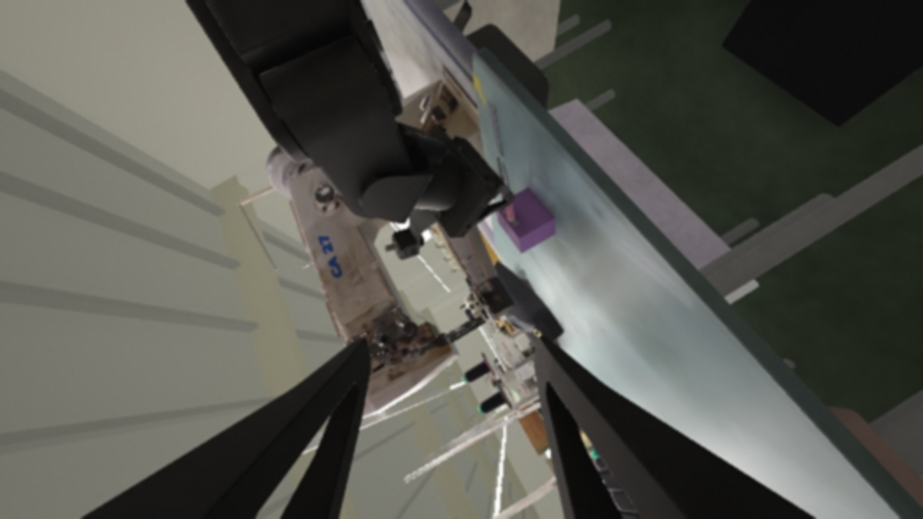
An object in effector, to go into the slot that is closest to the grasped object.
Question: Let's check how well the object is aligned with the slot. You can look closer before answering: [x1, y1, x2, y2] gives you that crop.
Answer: [440, 130, 590, 280]
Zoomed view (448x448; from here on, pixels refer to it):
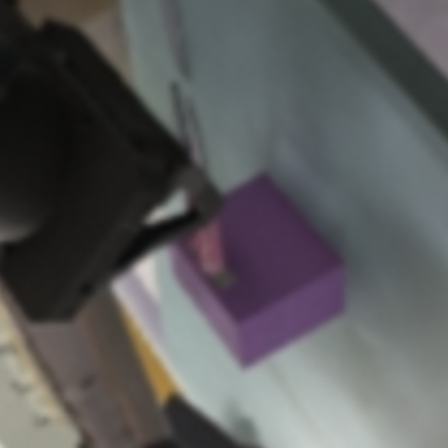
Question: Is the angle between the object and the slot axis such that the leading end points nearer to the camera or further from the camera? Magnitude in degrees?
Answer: 0°
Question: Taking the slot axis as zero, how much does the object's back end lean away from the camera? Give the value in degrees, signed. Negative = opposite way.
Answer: 0
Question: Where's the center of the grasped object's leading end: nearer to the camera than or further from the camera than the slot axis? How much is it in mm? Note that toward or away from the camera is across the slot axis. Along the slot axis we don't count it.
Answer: Can't tell exactly from this view: probably between 5.0 mm nearer and 6.0 mm further. A closer look or another angle would help.
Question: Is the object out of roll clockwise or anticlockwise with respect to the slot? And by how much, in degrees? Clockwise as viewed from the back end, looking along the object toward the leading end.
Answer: 11° clockwise
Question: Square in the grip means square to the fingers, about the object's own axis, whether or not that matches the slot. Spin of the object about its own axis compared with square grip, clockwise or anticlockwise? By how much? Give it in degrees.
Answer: 14° clockwise
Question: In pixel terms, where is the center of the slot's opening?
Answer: (209, 262)
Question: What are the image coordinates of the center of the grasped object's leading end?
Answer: (209, 260)
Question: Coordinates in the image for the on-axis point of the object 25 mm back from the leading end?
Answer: (203, 226)
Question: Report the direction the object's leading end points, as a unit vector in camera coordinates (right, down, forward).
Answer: [0.25, 0.46, 0.85]
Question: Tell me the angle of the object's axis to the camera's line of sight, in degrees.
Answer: 36
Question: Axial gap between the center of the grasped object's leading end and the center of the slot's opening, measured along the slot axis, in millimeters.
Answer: Unclear at this size: about 0 to 25 mm. A closer look would settle it.
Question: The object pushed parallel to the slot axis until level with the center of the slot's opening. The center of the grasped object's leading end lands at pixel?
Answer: (210, 261)
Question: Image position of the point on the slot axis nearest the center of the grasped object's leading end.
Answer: (209, 261)
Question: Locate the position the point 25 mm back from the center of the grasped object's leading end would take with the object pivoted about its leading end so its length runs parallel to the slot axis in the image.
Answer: (203, 226)
